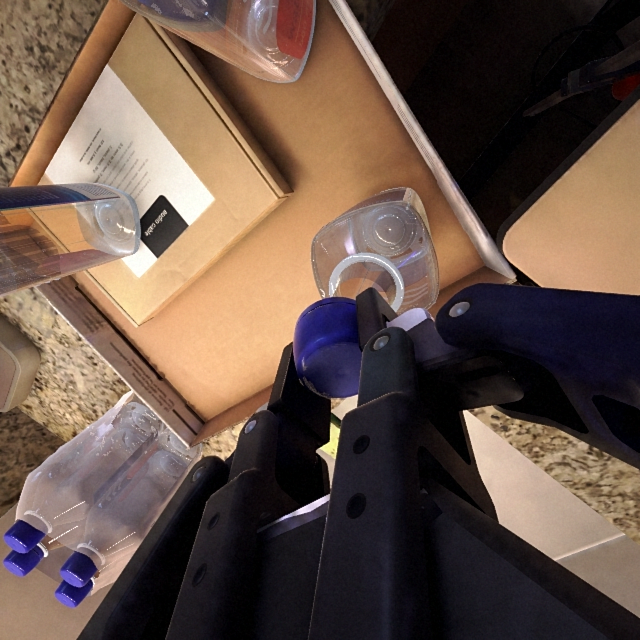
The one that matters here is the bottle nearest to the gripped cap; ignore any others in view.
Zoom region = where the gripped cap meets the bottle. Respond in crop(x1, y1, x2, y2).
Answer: crop(250, 230, 400, 380)
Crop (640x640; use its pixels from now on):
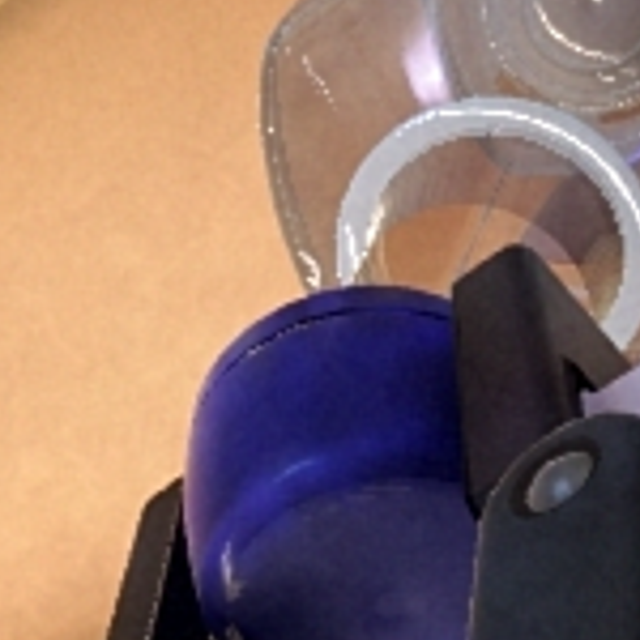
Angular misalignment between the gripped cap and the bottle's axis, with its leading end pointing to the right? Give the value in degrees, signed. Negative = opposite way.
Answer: -20.7
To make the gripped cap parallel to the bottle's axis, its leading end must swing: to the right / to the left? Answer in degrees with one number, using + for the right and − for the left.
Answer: +20.7
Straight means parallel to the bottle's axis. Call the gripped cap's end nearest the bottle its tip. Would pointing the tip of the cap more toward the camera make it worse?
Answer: Yes
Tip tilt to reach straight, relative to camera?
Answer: 5.1° away from the camera.
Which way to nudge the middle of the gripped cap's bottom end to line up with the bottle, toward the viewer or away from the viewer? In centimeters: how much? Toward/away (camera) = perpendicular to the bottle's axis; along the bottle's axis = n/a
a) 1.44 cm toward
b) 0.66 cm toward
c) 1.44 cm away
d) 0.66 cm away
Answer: b
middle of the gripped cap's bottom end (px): [362, 424]
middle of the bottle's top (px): [465, 323]
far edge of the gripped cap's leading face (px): [305, 546]
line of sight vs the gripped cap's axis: 38.5°
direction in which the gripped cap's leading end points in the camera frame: [-0.06, -0.59, 0.80]
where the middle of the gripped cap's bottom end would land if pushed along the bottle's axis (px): [392, 361]
